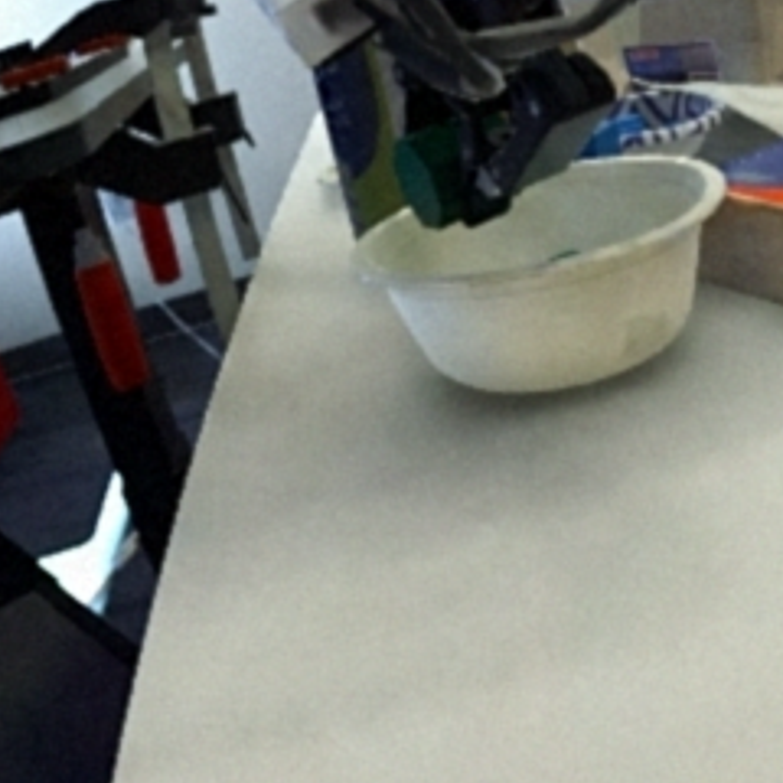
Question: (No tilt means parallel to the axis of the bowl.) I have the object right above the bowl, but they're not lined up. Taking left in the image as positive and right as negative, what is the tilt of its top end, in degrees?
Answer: 6°

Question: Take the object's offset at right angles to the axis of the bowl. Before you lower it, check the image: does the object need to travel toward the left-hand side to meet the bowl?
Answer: No
